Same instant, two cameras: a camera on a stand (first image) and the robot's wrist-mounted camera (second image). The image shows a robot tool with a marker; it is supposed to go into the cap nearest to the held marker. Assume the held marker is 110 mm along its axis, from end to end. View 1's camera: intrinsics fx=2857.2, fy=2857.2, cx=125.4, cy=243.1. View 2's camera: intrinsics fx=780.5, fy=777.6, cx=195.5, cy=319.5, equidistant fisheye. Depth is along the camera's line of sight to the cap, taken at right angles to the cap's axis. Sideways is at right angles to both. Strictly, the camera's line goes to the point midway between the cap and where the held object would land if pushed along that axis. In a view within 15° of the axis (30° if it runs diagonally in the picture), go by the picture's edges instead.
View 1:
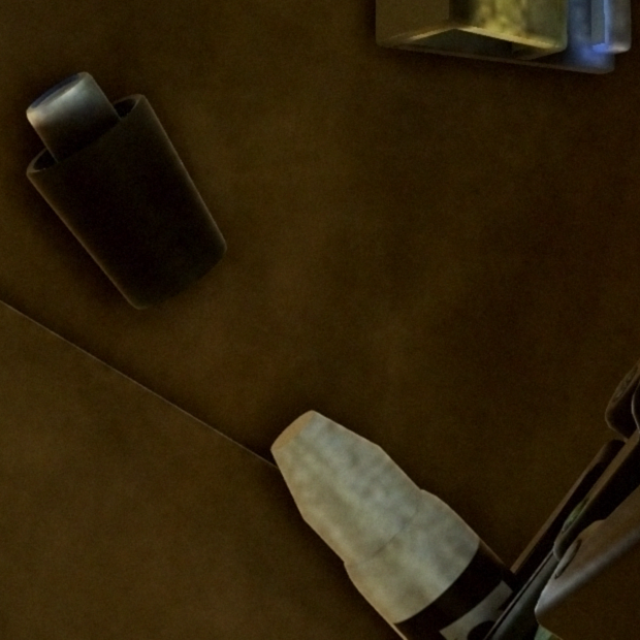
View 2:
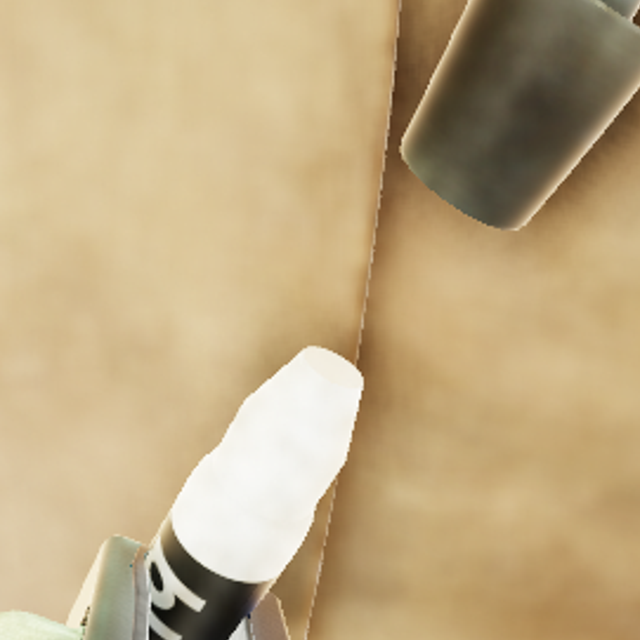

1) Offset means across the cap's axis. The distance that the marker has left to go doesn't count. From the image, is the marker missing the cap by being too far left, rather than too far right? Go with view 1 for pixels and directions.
No
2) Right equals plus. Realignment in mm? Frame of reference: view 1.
-0.9 mm
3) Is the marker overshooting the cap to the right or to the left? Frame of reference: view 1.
right
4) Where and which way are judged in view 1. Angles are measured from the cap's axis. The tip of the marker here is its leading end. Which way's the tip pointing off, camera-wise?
Away from the camera.
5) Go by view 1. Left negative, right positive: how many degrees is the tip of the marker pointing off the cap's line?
-9°
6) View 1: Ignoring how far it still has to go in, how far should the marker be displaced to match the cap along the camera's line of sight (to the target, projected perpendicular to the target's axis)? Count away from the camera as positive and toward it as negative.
+1.7 mm
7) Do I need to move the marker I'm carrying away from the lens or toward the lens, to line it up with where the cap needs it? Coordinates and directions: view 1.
I need to move it away from the lens.
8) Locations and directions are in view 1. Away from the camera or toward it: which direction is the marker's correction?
Away from the camera.
